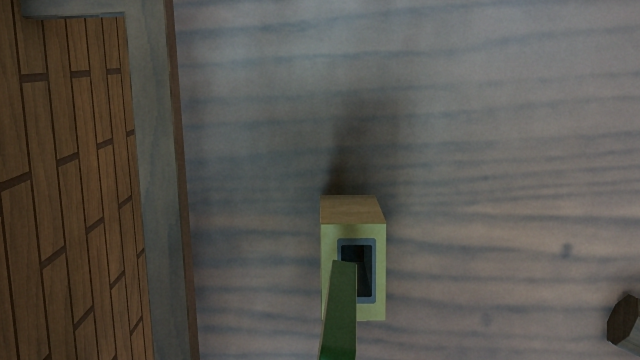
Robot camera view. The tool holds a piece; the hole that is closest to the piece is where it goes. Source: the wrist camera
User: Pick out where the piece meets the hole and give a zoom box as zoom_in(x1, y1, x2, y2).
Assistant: zoom_in(250, 200, 410, 360)
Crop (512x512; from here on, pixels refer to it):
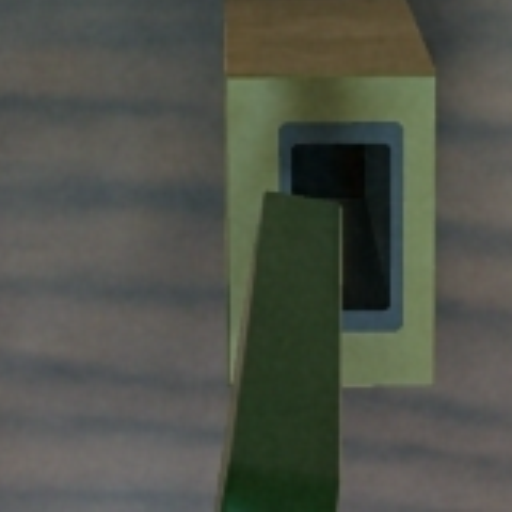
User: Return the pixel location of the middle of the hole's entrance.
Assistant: (341, 227)
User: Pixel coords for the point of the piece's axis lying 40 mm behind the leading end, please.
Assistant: (276, 446)
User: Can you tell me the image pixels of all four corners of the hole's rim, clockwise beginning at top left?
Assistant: (291, 143), (391, 143), (390, 311), (291, 311)
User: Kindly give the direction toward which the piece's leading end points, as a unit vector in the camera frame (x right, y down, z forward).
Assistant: [0.05, -0.14, 0.99]
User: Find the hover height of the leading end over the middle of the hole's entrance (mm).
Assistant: 11.0 mm
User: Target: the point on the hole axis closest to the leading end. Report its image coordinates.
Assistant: (348, 268)
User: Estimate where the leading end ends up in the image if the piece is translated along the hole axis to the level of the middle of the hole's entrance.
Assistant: (286, 223)
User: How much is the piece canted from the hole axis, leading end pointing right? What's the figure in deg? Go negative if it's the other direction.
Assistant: 3
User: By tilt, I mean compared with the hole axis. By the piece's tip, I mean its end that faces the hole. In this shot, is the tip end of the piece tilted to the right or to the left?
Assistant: It's tilted to the right.
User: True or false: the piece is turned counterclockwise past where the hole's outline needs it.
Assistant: False
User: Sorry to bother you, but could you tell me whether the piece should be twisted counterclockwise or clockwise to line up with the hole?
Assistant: Counterclockwise
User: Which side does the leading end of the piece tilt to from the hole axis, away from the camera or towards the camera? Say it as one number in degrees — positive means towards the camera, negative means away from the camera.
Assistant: -2
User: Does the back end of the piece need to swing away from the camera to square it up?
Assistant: Yes
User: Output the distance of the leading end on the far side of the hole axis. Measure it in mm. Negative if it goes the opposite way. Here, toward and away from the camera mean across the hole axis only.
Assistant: -1.0
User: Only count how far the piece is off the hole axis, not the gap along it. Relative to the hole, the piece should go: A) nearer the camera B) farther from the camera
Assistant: B
